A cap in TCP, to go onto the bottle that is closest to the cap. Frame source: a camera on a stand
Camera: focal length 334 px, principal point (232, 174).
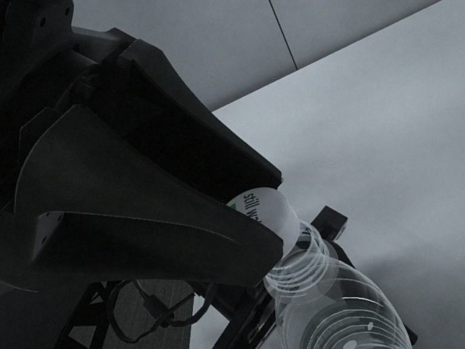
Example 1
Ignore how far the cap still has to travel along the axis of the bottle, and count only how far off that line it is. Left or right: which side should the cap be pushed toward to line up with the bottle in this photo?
right
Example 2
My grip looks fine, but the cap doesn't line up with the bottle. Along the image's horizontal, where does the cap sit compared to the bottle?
To the left of it.
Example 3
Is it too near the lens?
No
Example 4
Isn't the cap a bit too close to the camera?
No
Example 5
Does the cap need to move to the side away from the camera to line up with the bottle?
No
